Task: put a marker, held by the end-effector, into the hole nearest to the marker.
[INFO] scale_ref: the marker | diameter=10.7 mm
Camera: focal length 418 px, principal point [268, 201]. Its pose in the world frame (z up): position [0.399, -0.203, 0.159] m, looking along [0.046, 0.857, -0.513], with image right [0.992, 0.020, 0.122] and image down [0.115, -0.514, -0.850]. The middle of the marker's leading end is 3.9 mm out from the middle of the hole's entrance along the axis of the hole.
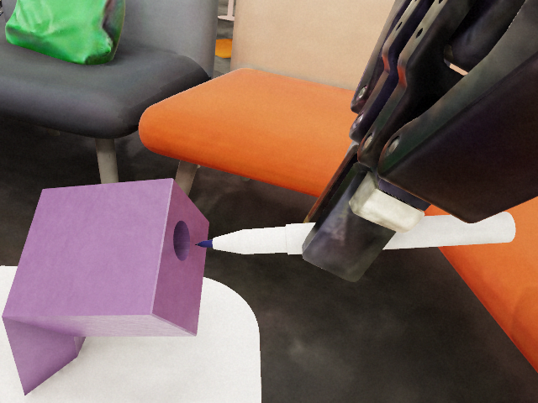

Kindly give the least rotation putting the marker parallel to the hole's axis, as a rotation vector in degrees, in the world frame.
[1, -3, -5]

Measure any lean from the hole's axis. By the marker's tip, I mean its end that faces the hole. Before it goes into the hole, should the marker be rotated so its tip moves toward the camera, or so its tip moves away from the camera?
It should be rotated so its tip moves away from the camera.

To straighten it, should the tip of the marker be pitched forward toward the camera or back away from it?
The tip should be pitched back away from the camera.

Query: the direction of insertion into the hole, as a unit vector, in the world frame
[-0.95, 0.12, -0.28]

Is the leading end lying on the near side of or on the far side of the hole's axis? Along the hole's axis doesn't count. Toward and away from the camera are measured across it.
far side

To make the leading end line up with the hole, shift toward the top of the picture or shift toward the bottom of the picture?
up

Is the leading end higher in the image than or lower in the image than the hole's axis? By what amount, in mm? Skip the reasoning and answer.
lower, 1.7 mm

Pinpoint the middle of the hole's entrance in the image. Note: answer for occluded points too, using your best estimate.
[182, 240]

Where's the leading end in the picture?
[194, 244]

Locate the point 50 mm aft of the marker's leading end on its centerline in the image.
[333, 236]

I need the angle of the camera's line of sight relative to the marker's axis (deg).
73.7°

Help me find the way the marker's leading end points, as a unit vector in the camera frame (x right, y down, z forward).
[-0.99, 0.07, 0.10]

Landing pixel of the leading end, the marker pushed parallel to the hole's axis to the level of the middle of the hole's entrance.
[184, 245]
